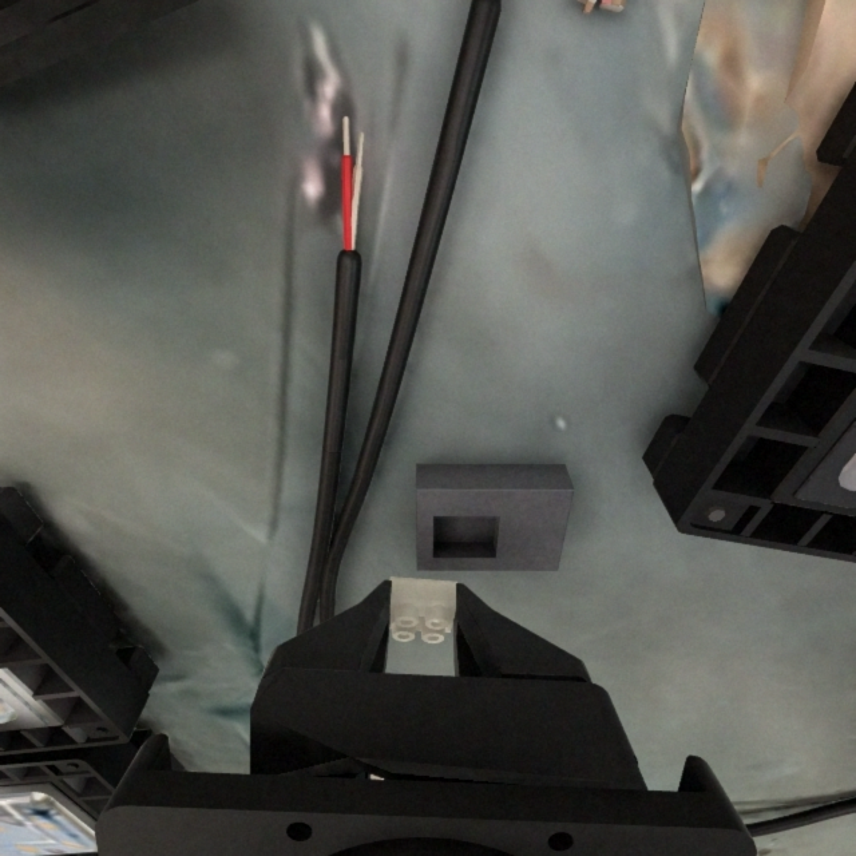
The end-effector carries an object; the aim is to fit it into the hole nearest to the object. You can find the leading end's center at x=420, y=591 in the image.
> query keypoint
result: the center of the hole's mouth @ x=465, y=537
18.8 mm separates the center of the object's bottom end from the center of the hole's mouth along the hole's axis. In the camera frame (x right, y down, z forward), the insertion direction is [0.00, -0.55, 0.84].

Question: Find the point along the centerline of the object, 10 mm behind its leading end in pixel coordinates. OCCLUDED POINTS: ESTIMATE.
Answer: x=420, y=617
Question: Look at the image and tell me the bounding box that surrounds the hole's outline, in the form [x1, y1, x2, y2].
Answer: [432, 516, 500, 558]
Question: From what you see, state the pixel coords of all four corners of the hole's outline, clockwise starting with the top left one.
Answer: x=433, y=516, x=500, y=516, x=495, y=558, x=432, y=557
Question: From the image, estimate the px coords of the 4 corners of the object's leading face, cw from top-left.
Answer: x=390, y=574, x=457, y=579, x=448, y=607, x=386, y=603
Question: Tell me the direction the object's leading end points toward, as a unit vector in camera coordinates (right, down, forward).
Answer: [0.01, -0.69, 0.73]
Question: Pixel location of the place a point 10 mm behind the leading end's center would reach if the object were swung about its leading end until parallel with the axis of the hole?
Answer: x=420, y=615
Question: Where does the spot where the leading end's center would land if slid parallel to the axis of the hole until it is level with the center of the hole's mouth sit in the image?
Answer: x=421, y=553
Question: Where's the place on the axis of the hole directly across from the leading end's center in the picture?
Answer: x=468, y=576
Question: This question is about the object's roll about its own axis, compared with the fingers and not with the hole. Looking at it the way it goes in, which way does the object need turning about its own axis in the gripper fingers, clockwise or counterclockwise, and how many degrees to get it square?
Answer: 4° counterclockwise
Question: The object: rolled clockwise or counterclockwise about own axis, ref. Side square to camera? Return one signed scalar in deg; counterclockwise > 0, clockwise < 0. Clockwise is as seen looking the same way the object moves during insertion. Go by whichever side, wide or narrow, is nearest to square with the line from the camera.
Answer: -6
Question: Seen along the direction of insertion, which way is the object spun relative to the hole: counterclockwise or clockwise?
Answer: It's spun clockwise.
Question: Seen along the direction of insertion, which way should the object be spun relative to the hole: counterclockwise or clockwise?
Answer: It should be spun counterclockwise.
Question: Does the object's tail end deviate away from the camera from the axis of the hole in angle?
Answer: yes
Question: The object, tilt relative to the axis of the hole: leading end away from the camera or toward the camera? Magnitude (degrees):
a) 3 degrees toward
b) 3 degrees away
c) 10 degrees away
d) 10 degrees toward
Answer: d
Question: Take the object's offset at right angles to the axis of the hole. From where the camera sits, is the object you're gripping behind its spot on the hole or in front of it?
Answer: Behind
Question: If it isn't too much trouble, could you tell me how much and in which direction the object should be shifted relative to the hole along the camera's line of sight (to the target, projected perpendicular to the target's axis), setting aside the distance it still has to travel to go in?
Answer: 7.7 mm toward the camera
